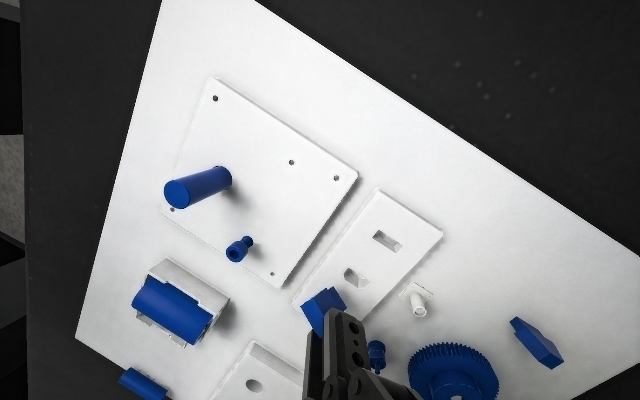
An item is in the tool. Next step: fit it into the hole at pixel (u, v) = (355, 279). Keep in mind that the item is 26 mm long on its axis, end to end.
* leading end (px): [336, 299]
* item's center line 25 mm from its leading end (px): [316, 317]
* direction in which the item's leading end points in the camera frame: [0.51, -0.06, 0.86]
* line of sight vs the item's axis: 37 deg
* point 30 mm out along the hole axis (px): [353, 310]
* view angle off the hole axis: 36 deg
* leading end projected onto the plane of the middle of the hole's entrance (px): [338, 286]
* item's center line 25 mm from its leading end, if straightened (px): [330, 329]

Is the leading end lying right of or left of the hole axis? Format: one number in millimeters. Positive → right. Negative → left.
-12

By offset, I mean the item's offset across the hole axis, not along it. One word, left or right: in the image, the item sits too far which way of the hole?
left

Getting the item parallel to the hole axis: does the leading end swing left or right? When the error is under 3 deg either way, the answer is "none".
left

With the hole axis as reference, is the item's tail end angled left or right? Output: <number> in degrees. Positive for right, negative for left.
-21

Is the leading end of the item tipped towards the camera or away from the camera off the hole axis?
away

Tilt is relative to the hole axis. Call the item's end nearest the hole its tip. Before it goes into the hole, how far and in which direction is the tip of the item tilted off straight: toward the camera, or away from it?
11° away from the camera

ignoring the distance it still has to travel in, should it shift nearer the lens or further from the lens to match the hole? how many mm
nearer the lens, 8 mm

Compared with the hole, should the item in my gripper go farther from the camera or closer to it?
It should go closer to the camera.
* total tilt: 24 deg
